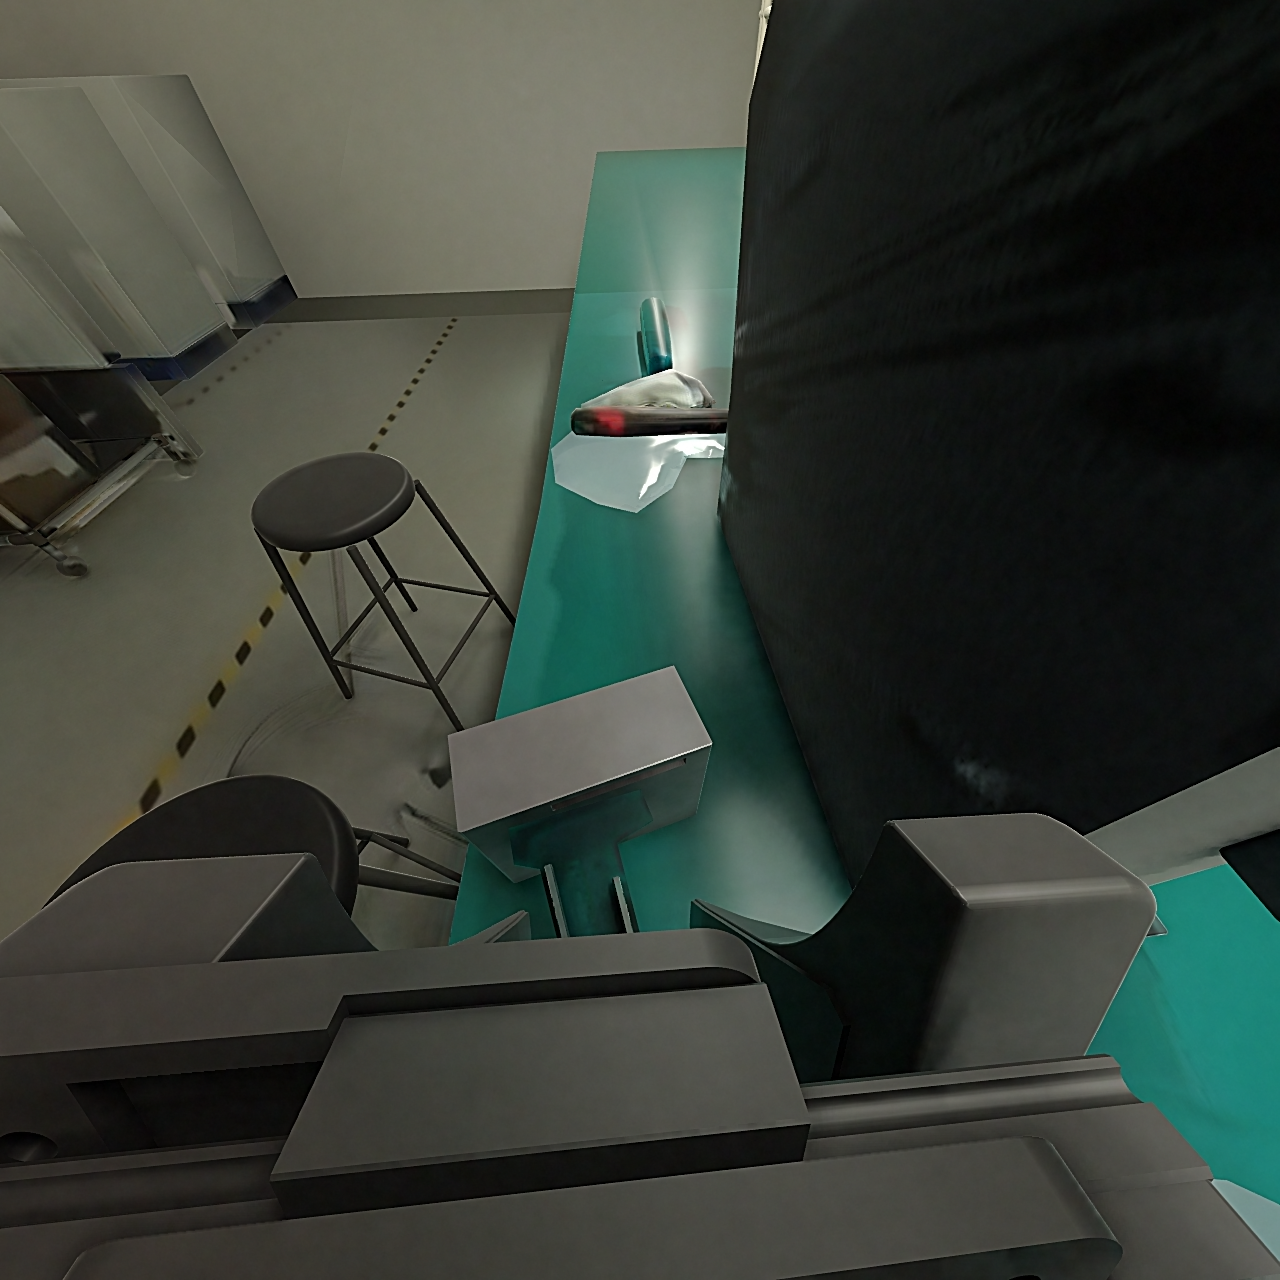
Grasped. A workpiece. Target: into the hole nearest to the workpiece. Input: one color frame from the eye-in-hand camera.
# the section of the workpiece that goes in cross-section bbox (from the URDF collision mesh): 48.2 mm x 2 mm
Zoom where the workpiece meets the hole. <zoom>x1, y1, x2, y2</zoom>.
<zoom>410, 650, 810, 1050</zoom>
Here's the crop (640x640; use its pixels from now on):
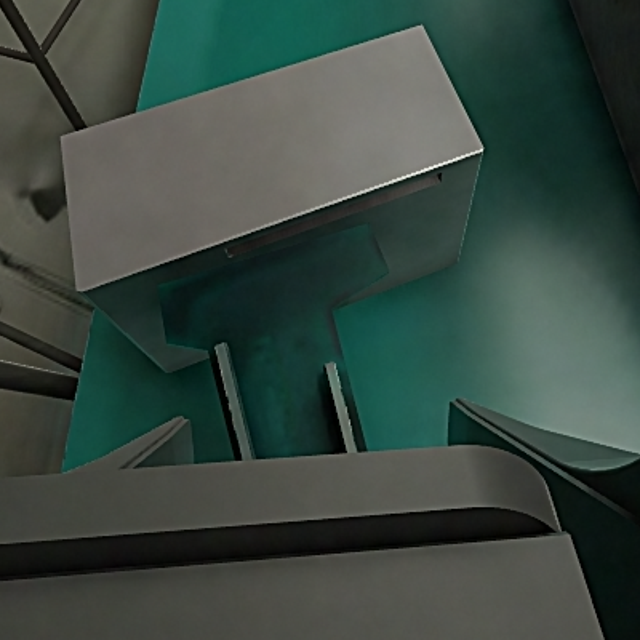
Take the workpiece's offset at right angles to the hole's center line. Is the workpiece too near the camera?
Yes
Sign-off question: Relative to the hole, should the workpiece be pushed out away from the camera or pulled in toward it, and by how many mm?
Out away from the camera, 2.6 mm
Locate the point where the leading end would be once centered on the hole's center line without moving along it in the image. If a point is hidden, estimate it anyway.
(341, 228)
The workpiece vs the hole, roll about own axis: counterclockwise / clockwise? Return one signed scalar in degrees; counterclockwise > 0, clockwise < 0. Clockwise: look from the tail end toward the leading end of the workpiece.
-3.1
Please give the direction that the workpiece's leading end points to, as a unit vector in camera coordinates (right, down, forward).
[-0.32, -0.79, 0.52]
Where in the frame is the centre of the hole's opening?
(337, 214)
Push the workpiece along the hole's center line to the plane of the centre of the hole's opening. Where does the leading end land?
(262, 237)
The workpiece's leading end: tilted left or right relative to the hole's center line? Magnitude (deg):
Right, 1.0°
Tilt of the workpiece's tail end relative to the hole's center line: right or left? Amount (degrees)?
Left, 1.0°
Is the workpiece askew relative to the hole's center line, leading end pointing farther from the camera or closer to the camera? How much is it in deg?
Closer, 5.3°
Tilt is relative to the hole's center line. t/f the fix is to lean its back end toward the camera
true
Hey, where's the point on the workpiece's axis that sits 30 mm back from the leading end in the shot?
(303, 398)
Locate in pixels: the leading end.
(265, 251)
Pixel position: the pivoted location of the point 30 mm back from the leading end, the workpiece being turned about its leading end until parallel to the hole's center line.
(304, 396)
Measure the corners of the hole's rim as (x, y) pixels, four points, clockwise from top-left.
(224, 249), (441, 172), (440, 182), (228, 258)
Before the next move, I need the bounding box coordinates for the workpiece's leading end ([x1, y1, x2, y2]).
[157, 217, 367, 287]
